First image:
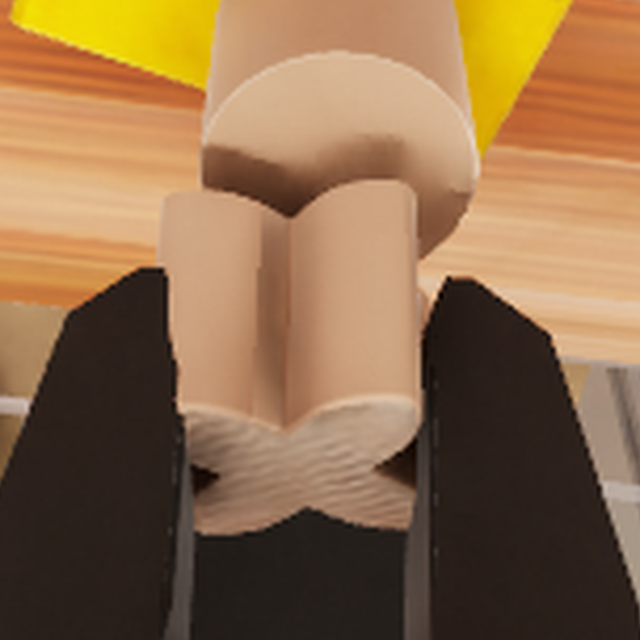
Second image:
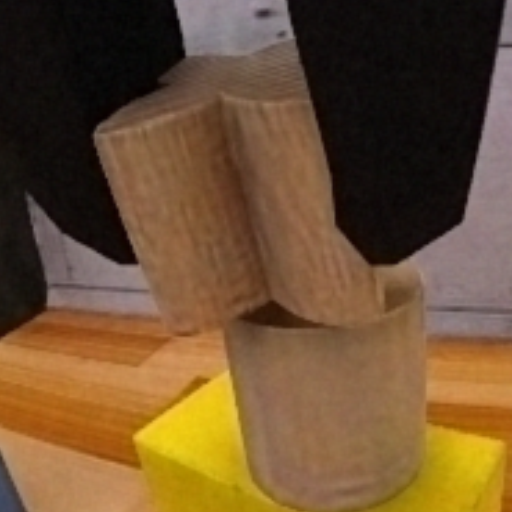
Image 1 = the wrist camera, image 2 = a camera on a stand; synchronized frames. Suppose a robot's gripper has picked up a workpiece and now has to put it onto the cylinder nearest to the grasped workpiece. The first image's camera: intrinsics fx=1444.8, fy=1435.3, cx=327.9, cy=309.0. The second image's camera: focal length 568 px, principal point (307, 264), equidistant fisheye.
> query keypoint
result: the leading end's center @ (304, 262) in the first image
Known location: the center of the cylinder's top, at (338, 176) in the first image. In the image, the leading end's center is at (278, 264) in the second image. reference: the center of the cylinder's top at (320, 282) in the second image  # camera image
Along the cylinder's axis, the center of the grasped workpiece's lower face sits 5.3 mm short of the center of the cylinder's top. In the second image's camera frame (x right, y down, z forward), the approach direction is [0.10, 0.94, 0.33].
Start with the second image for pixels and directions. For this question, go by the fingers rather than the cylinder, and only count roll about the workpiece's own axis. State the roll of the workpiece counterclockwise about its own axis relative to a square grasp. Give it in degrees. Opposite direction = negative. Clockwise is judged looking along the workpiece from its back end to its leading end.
9.9
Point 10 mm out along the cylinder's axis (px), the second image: (313, 211)
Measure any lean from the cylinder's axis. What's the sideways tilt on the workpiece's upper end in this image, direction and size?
Left, 4.9°
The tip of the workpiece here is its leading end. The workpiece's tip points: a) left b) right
b
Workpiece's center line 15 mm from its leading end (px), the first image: (300, 386)
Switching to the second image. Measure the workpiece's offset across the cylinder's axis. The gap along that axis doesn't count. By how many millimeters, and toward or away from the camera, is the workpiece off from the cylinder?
5.9 mm toward the camera.
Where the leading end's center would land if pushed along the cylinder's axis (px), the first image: (304, 231)
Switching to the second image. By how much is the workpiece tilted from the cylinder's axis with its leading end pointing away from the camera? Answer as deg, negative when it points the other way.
15.1
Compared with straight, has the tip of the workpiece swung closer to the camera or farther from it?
farther
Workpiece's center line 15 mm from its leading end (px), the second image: (252, 154)
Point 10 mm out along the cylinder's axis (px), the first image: (339, 234)
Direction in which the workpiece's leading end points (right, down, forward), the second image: [0.17, 0.81, 0.57]
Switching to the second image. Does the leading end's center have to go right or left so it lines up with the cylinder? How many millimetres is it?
5.2 mm right
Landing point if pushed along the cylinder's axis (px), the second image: (283, 303)
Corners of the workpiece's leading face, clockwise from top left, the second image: (202, 222), (373, 200), (387, 322), (159, 343)
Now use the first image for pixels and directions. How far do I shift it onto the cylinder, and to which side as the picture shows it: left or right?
3.5 mm to the right
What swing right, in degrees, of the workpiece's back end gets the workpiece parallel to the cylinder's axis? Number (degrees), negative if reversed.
0.9
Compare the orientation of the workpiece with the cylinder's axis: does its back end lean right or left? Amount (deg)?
0.9° left
